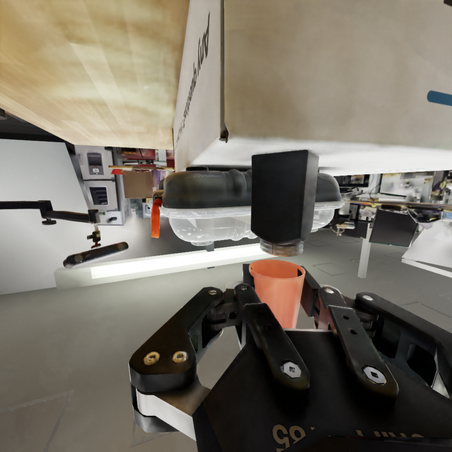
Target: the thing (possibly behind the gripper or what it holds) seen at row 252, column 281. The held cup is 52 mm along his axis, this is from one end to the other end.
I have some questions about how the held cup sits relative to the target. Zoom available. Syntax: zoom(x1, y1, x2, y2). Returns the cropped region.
zoom(230, 230, 340, 340)
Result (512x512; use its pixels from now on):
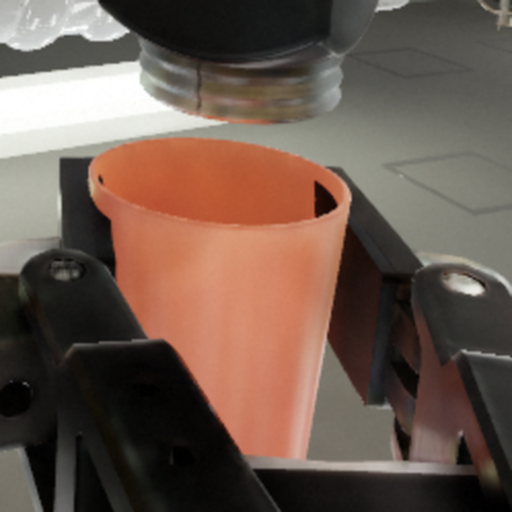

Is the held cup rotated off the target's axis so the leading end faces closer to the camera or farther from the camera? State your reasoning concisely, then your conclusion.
Leading end at (215, 173)
30 mm back along its center line: (209, 349)
If it were straight, that would be at (206, 342)
The difference has a component of 7.6 px closer to the camera
At about 3.48 px/mm, that's 7.6 / 3.48 = 2.2 mm
Its back end leans asin(2.2 / 30) = 4° that way, so its leading end points farther from the camera
Final answer: farther

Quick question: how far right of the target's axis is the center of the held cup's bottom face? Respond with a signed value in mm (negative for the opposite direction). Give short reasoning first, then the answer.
Leading end at (215, 173), target at (238, 106)
Gap along the axis ≈ 10.7 mm
Pushed straight on, it lands at (219, 109)
Its miss has a component of 18.7 px left
Scale that way ≈ 6.56 px/mm
Offset = 18.7 / 6.56 = 2.9 mm
Final answer: -2.9

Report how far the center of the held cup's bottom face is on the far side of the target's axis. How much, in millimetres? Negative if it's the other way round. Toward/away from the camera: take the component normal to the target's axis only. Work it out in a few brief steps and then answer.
Leading end at (215, 173), target at (238, 106)
Gap along the axis ≈ 10.7 mm
Pushed straight on, it lands at (219, 109)
Its miss has a component of 5.1 px closer to the camera
Scale that way ≈ 2.06 px/mm
Offset = 5.1 / 2.06 = 2.5 mm
Final answer: -2.5
